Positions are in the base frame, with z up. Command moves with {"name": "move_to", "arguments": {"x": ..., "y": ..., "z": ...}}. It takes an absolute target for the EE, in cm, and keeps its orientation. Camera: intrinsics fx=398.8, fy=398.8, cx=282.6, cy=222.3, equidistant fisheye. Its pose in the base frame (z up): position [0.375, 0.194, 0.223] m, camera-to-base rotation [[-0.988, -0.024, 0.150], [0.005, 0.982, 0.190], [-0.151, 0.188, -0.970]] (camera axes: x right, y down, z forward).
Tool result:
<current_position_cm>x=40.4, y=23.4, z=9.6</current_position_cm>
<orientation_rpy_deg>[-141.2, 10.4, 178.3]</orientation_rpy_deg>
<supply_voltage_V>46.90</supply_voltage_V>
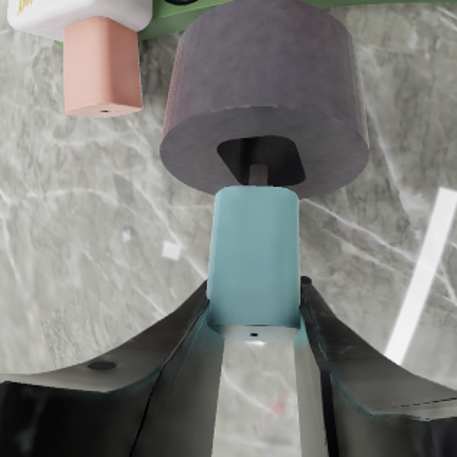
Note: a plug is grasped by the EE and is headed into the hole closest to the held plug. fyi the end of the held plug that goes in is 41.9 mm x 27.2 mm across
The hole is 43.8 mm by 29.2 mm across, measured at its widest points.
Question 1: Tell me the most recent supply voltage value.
46.90 V
